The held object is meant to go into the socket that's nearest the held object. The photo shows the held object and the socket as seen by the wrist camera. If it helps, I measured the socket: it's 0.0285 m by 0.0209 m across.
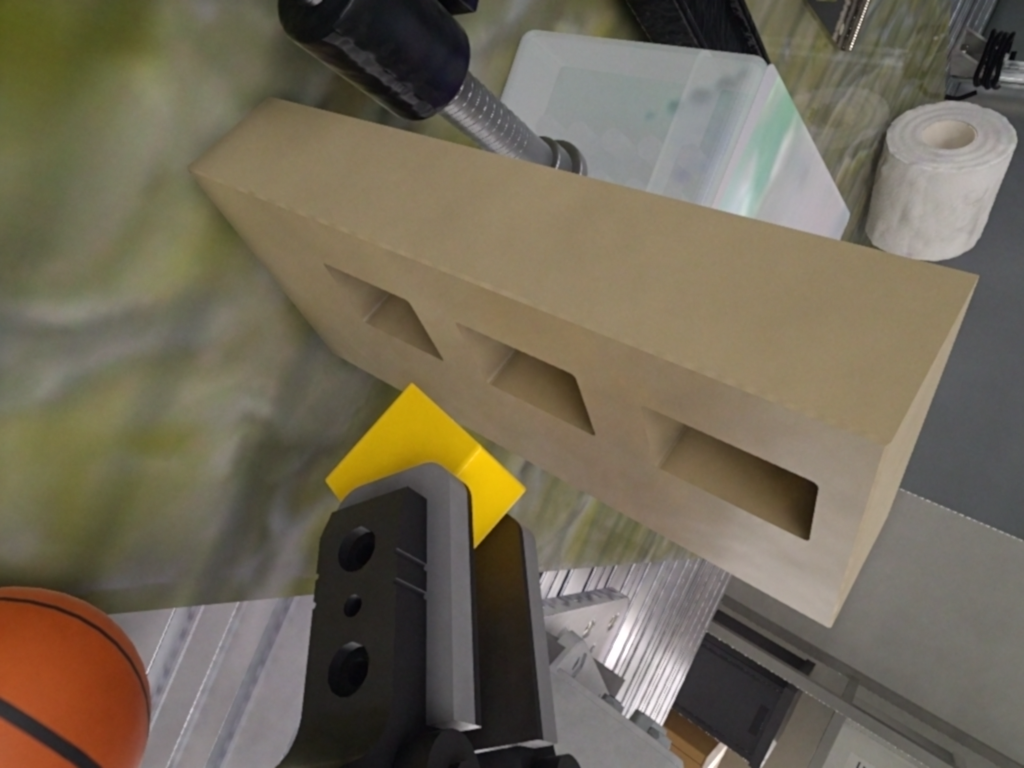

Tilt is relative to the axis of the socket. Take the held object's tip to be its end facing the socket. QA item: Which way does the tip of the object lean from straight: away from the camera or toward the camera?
The tip leans 13° toward the camera.
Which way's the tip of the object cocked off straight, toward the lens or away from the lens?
Toward
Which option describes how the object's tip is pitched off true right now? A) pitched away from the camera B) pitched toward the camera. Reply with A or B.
B
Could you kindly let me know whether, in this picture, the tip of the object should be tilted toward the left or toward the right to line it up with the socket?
The tip should be tilted toward the left.
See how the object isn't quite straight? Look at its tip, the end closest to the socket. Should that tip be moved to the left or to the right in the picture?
Left
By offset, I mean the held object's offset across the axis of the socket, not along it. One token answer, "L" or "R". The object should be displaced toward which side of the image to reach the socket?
R
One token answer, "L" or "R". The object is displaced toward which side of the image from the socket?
L
